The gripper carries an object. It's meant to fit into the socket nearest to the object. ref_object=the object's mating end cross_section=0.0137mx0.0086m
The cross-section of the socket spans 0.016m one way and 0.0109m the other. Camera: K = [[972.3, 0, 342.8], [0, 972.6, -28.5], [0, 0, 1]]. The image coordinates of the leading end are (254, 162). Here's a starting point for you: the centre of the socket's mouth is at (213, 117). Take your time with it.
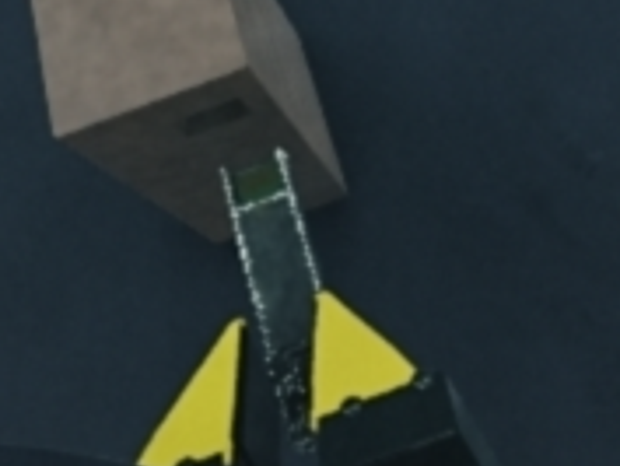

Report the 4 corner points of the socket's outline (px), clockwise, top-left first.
(170, 122), (239, 97), (253, 113), (187, 137)
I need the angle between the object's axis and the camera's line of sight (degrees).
67°
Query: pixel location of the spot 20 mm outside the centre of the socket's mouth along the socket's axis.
(234, 202)
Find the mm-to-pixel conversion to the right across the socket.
4.6
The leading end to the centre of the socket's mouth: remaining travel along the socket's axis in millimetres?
13 mm
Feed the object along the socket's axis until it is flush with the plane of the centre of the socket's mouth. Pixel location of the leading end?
(240, 109)
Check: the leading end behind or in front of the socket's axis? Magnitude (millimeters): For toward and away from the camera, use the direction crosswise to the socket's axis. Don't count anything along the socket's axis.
In front, 1 mm
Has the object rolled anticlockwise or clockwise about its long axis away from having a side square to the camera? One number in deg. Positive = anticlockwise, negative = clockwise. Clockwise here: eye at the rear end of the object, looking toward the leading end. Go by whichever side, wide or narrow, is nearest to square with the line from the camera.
10
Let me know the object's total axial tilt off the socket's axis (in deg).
3°
